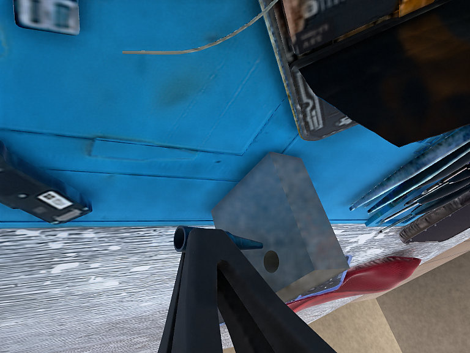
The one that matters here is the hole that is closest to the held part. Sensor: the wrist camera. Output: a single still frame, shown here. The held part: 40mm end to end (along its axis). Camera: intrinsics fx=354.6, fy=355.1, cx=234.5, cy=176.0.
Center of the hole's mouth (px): (271, 261)
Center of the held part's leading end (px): (261, 245)
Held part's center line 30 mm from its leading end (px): (202, 240)
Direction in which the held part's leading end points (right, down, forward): [0.81, 0.18, 0.55]
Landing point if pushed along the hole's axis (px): (264, 245)
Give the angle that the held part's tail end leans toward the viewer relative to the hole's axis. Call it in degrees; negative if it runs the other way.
-2
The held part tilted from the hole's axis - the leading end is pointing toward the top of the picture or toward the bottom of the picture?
Down
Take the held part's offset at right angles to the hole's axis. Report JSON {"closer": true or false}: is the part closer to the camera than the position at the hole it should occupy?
{"closer": false}
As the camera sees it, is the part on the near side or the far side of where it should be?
the far side
